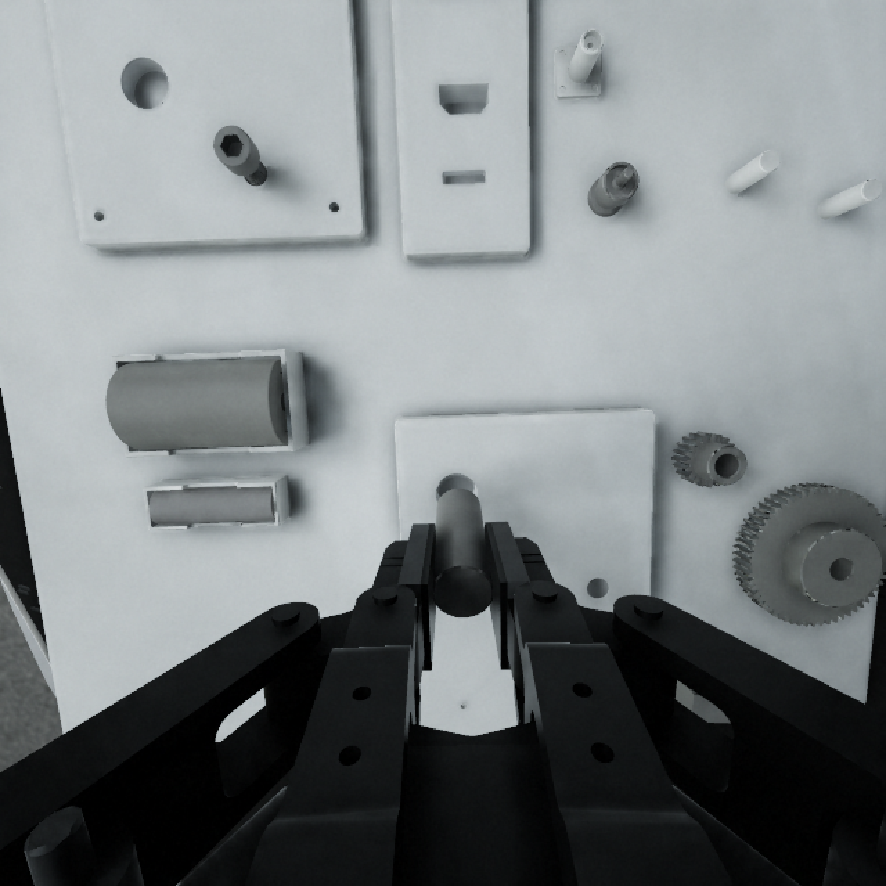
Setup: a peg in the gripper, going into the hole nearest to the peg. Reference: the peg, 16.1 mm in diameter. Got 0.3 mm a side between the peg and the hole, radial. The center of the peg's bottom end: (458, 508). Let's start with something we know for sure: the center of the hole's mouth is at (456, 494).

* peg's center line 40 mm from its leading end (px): (461, 572)
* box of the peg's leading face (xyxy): [436, 487, 480, 527]
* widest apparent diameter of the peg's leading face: 44 px
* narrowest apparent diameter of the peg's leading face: 40 px
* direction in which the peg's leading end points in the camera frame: [0.01, -0.31, 0.95]
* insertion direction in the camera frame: [-0.01, -0.14, 0.99]
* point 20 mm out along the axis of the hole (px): (458, 508)
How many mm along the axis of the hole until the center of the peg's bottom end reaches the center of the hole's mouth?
Can't tell exactly from nearly end-on: roughly 16 to 35 mm. A look from the side would settle it.
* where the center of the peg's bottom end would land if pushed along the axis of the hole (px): (456, 494)
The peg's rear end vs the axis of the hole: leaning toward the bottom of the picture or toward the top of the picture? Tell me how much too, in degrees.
down, 9.8°
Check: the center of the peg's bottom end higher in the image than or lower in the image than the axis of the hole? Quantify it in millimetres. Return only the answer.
lower, 0.1 mm
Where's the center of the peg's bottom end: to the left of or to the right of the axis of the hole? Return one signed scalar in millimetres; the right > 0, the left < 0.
0.0
